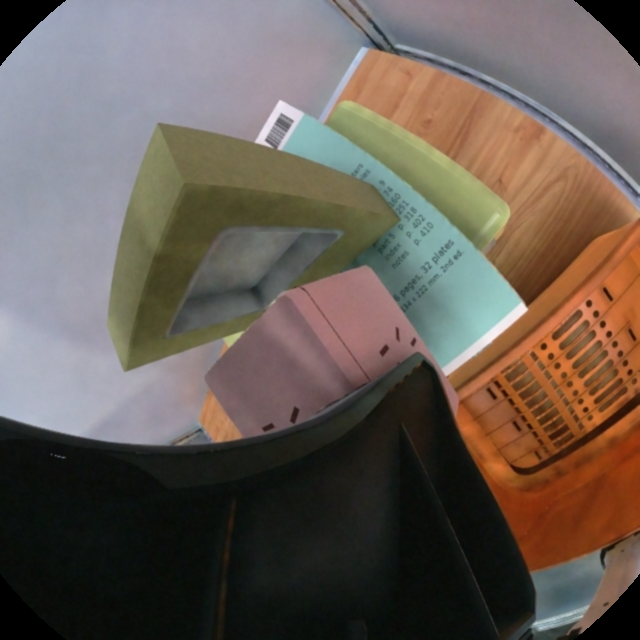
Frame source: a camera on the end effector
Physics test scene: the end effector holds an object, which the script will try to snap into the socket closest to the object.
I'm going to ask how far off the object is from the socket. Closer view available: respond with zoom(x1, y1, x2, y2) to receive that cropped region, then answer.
zoom(70, 130, 410, 470)
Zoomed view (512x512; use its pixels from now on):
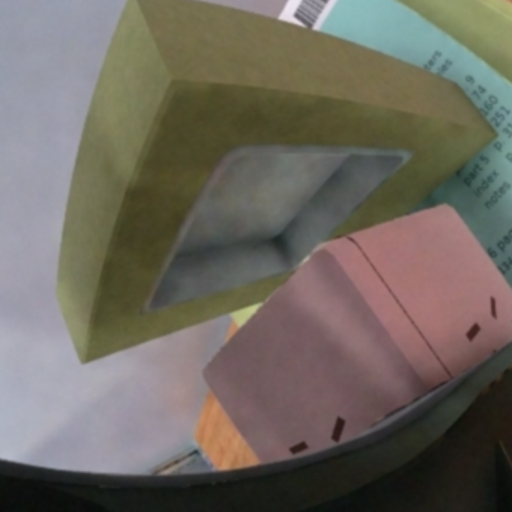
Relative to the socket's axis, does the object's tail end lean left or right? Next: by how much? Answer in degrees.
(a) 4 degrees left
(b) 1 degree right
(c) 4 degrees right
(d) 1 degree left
c
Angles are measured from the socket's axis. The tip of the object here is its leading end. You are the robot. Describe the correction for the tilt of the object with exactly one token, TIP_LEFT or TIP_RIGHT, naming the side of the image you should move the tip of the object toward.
TIP_RIGHT
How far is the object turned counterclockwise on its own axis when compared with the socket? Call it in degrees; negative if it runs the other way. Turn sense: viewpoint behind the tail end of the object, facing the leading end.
-2
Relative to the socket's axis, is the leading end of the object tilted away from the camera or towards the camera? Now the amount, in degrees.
3 degrees towards
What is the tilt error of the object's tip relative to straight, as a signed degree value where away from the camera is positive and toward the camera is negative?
-3°
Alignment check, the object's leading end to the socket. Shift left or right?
Left
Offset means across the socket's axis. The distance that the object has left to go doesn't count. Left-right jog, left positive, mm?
4.7 mm
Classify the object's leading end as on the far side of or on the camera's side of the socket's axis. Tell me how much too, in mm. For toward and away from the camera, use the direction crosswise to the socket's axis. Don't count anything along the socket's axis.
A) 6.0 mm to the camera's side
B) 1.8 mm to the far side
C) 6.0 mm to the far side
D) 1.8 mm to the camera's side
A
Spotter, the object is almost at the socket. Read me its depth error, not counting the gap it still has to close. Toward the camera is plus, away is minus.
+6.0 mm
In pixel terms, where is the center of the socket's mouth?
[273, 231]
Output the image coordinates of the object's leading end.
[323, 282]
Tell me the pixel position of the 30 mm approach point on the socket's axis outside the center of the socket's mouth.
[326, 323]
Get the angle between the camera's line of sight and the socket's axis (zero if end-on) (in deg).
69
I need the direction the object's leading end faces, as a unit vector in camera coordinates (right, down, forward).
[-0.58, -0.81, 0.07]
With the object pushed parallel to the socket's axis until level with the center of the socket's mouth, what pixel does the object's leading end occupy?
[284, 215]
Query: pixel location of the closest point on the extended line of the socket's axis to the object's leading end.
[310, 295]
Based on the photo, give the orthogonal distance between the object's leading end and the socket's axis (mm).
7.6
